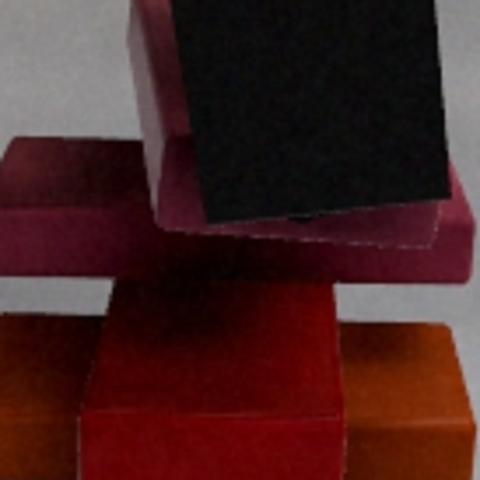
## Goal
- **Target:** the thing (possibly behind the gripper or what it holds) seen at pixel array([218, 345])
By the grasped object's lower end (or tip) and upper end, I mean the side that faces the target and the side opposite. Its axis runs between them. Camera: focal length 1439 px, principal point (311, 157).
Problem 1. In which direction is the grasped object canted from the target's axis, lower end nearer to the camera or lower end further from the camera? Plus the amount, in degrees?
1° further
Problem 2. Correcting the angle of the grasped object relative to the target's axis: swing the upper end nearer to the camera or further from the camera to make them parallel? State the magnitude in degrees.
1° further
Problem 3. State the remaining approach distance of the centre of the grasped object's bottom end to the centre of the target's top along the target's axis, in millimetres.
15.1 mm
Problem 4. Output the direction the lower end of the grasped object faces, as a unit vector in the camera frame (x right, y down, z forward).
[-0.15, 0.93, 0.34]
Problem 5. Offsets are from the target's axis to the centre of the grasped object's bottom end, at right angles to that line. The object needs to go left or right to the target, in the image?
Left
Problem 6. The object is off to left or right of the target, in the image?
Right
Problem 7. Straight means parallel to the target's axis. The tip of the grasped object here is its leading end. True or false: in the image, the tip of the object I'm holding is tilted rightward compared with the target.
False
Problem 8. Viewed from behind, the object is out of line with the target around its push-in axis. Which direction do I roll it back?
Clockwise
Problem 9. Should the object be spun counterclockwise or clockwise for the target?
Clockwise
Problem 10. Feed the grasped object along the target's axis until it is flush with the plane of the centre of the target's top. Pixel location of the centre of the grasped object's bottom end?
(251, 301)
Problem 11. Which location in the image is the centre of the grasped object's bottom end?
(256, 133)
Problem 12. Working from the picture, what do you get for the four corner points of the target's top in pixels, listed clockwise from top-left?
(109, 281), (338, 288), (349, 422), (72, 414)
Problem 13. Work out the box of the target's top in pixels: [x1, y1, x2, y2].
[72, 281, 349, 422]
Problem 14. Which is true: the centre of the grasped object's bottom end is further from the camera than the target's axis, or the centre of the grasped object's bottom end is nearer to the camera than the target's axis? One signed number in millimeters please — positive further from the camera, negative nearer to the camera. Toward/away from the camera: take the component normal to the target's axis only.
8.2
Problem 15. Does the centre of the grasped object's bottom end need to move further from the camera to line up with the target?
no
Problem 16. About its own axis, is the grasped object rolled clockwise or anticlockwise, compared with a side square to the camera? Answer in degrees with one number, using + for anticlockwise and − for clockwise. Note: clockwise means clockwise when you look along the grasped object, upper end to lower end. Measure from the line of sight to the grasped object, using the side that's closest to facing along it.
10
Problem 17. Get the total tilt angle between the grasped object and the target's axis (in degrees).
6
